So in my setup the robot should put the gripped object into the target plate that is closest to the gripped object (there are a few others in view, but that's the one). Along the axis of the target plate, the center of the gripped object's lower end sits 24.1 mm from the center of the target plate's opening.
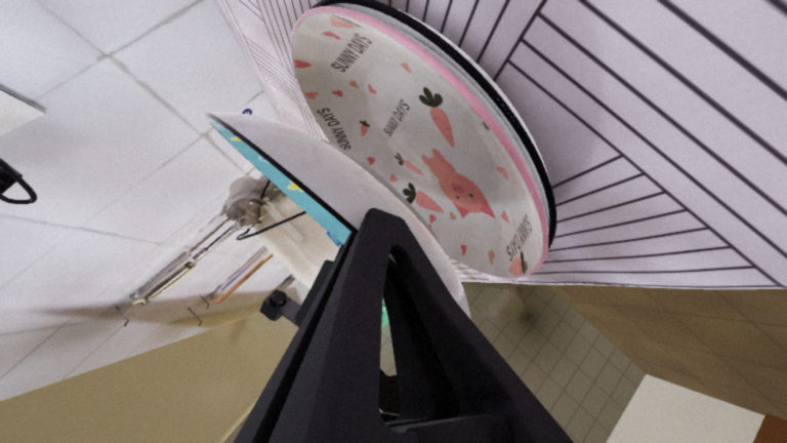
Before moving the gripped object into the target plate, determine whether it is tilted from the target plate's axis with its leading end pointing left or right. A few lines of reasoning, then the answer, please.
Leading end at [374, 204]
30 mm back along its center line: [345, 236]
If it were straight, that would be at [343, 235]
The difference has a component of 2.6 px right
At about 1.51 px/mm, that's 2.6 / 1.51 = 1.7 mm
Its tail end leans asin(1.7 / 30) = 3° that way, so its leading end points left
Final answer: Left
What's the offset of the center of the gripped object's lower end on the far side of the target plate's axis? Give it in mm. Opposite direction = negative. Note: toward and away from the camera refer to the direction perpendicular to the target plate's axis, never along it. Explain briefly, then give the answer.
Leading end at [374, 204], target plate at [400, 176]
Gap along the axis ≈ 24.1 mm
Pushed straight in, it lands at [398, 180]
Its miss has a component of 4.3 px to the far side
Scale that way ≈ 0.48 px/mm
Offset = 4.3 / 0.48 = 9.0 mm
Final answer: 9.0
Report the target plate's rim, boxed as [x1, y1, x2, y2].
[293, 16, 540, 274]
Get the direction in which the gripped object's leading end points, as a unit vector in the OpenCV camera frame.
[0.63, -0.75, 0.21]
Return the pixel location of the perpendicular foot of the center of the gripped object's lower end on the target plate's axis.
[375, 200]
